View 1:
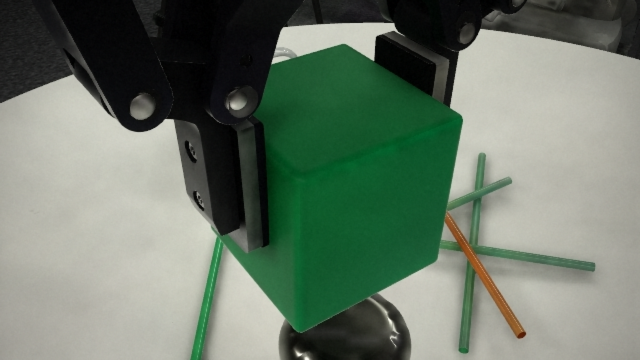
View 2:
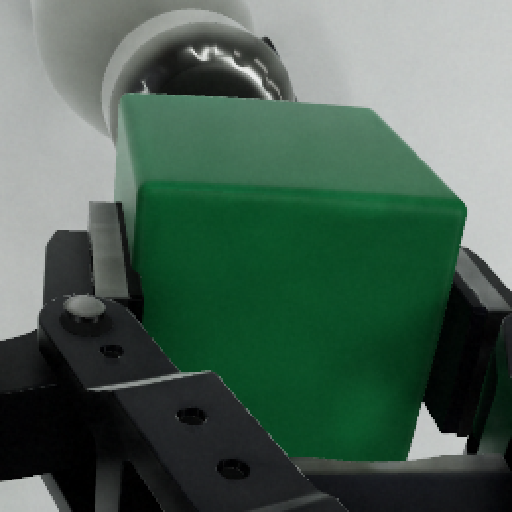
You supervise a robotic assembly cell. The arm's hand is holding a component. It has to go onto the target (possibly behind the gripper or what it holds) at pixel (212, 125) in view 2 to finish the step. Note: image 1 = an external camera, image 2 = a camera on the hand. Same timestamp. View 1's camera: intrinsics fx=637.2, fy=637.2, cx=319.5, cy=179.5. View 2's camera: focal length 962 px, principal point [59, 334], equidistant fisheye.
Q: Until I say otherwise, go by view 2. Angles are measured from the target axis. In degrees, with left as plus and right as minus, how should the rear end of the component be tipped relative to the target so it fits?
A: -3°

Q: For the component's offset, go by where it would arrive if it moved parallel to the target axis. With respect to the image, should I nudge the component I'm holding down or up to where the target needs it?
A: up

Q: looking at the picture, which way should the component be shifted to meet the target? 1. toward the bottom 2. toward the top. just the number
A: 2

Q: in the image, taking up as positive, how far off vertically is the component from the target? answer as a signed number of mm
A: -11.5 mm

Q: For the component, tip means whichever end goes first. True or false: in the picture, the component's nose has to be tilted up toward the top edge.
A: False

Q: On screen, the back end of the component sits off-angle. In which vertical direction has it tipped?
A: Down
